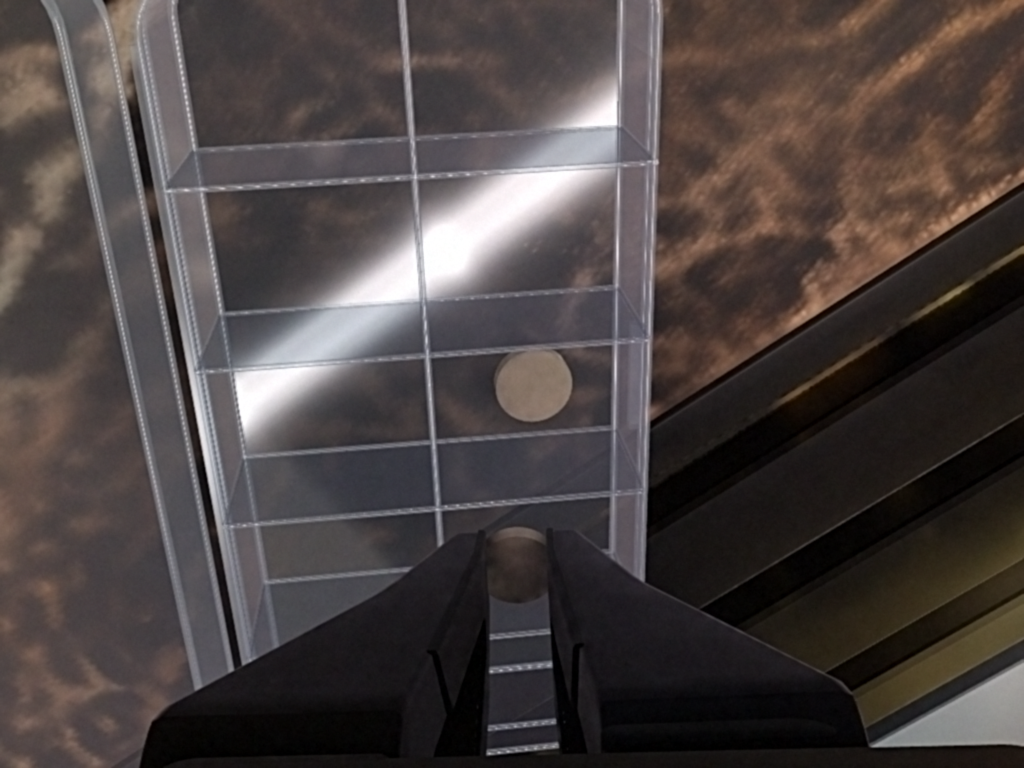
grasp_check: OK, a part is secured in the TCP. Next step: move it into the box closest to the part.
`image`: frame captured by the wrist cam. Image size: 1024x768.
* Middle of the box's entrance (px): [543, 567]
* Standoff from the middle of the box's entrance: 1 mm
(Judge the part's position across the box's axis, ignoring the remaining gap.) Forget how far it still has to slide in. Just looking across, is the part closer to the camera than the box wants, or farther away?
closer
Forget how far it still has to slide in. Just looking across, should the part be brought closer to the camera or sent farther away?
farther away
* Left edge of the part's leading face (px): [477, 562]
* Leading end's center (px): [517, 555]
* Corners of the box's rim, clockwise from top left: [441, 510], [642, 492], [638, 620], [450, 639]
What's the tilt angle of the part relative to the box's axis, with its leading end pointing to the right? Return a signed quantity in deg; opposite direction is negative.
6
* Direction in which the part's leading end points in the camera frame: [-0.01, -0.44, 0.90]
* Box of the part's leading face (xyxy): [477, 522, 556, 588]
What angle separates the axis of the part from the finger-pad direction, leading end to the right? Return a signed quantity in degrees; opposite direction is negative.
-1
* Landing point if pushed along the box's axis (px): [516, 551]
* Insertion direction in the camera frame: [-0.11, -0.45, 0.89]
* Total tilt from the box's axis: 6°
